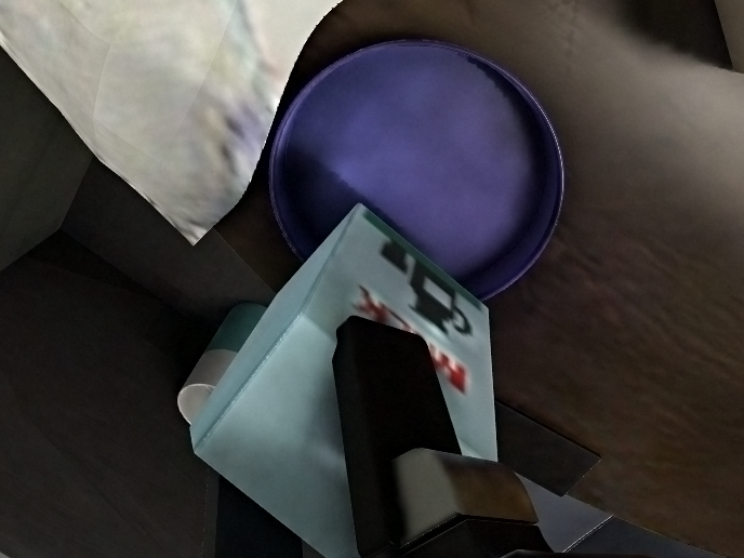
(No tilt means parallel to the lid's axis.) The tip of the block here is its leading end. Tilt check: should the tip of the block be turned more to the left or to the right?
left
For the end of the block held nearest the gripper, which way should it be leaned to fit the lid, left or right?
right
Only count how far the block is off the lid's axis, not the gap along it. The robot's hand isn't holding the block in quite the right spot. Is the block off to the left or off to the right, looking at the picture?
It's off to the left.
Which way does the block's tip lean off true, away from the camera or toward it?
Toward
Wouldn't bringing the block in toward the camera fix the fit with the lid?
Yes
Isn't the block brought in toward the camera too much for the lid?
No
